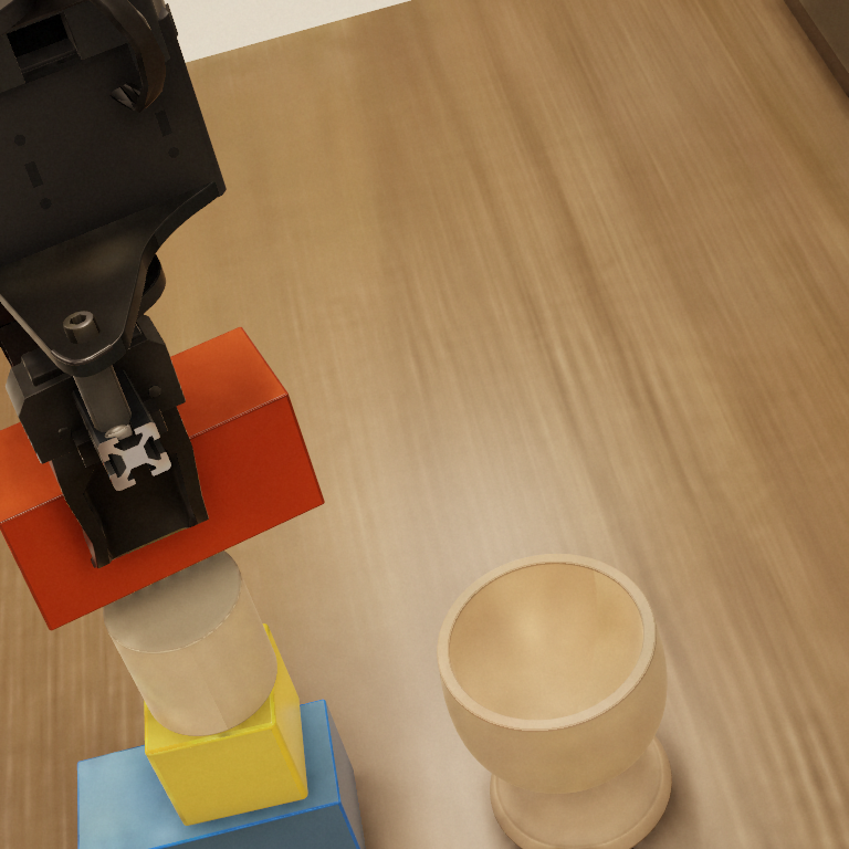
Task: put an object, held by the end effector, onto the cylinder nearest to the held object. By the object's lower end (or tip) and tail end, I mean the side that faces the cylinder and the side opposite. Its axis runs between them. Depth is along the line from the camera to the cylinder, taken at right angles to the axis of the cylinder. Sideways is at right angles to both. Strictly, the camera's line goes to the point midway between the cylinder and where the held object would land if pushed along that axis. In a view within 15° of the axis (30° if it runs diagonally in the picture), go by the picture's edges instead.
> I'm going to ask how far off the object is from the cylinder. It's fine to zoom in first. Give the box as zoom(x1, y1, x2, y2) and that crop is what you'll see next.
zoom(0, 300, 420, 720)
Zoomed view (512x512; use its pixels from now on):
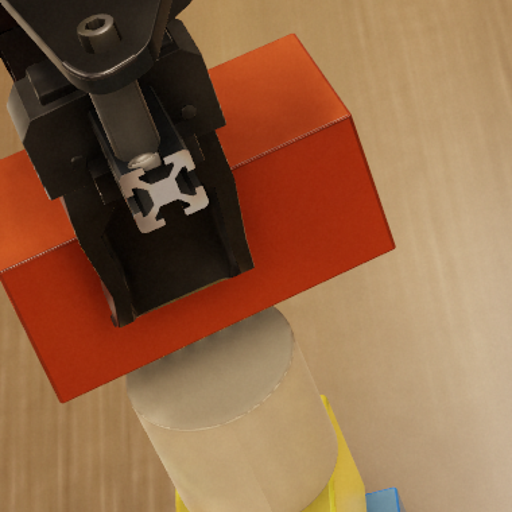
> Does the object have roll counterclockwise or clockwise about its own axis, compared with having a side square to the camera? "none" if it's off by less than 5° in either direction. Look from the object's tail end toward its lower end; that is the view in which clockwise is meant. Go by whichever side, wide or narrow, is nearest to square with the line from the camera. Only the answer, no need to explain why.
none
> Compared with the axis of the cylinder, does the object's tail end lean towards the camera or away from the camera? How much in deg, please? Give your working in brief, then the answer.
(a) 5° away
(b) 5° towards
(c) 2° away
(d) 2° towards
Lower end at [206, 277]
10 mm back along its center line: [188, 233]
If it were straight, that would be at [188, 237]
The difference has a component of 3.7 px away from the camera
At about 4.04 px/mm, that's 3.7 / 4.04 = 0.9 mm
Its tail end leans asin(0.9 / 10) = 5° that way, so its lower end points towards the camera
=> a
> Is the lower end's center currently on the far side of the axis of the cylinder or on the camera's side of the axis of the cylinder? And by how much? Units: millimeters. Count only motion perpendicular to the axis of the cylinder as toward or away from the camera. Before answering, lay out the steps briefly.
Lower end at [206, 277], cylinder at [209, 359]
Gap along the axis ≈ 9.0 mm
Pushed straight on, it lands at [222, 311]
Its miss has a component of 38.0 px away from the camera
Scale that way ≈ 4.13 px/mm
Offset = 38.0 / 4.13 = 9.2 mm
=> far side, 9.2 mm
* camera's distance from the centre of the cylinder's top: 35.7 cm
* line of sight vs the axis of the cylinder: 44°
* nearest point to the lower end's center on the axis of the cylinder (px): [192, 325]
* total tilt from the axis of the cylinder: 6°
